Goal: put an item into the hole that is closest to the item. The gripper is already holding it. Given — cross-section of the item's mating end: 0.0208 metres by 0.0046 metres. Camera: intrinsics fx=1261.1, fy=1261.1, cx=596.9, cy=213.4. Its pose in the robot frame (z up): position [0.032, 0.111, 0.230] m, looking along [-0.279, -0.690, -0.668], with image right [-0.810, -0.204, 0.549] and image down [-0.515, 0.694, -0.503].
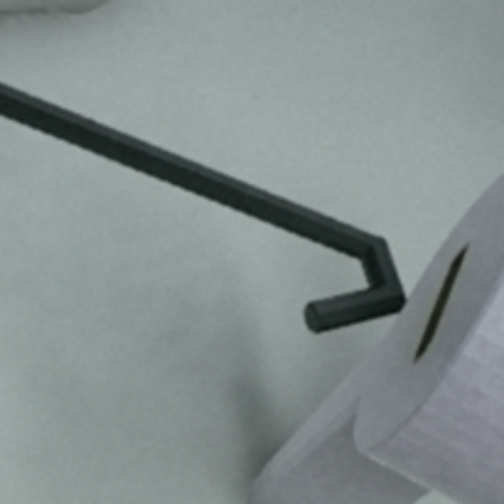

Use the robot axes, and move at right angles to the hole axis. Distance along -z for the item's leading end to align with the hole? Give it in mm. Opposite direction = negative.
-2.5
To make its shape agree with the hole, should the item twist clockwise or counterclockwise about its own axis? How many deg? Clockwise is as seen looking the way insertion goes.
3° clockwise
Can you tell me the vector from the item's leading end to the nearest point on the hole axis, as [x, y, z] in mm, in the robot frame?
[0.0, -1.9, 2.5]
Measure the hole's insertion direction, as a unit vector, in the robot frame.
[-1.00, 0.00, 0.00]
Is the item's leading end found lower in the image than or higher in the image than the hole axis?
lower
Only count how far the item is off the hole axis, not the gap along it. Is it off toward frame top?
No
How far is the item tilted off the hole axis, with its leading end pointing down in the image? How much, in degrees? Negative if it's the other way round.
-8
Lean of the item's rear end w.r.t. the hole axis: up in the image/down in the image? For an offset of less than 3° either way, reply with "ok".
down
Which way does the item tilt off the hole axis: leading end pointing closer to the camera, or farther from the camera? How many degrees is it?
6° closer
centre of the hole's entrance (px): (441, 301)
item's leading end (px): (405, 304)
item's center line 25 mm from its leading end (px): (249, 241)
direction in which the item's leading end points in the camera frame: [0.90, 0.39, 0.19]
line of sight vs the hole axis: 78°
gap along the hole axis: 4.4 mm
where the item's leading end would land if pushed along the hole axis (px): (430, 318)
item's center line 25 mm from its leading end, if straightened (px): (261, 220)
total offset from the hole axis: 3.2 mm
